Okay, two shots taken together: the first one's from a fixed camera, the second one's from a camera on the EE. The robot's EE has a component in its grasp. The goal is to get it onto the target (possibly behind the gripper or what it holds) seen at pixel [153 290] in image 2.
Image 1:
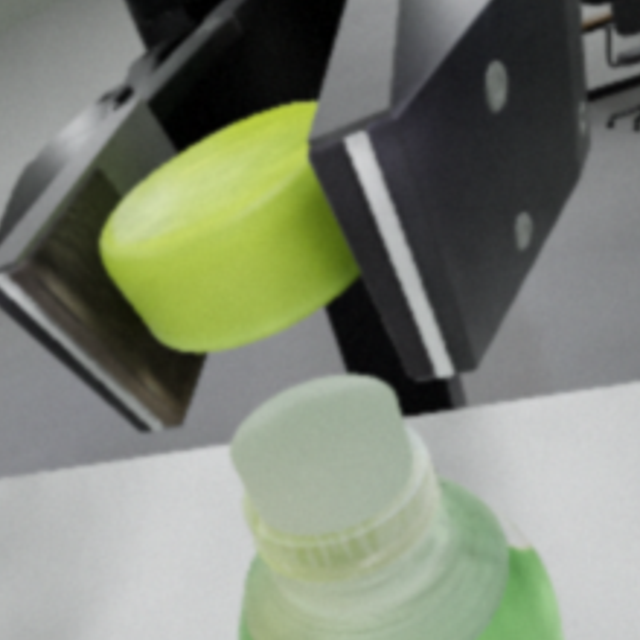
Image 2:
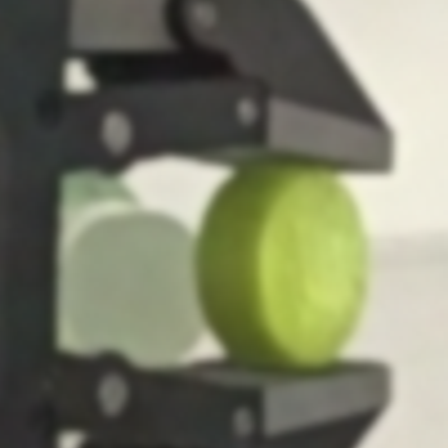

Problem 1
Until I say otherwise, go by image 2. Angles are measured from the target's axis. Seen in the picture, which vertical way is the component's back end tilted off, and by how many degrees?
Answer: Down, 2°
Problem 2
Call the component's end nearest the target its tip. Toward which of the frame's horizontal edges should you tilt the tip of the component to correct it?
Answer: Toward the bottom edge
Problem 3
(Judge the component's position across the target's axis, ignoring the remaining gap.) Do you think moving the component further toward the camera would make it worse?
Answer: No
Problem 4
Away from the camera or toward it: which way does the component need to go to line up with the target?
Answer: toward
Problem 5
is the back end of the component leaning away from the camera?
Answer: yes
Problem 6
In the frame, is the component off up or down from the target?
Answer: up
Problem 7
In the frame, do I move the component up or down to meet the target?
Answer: down
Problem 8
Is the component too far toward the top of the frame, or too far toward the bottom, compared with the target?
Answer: Too far toward the top
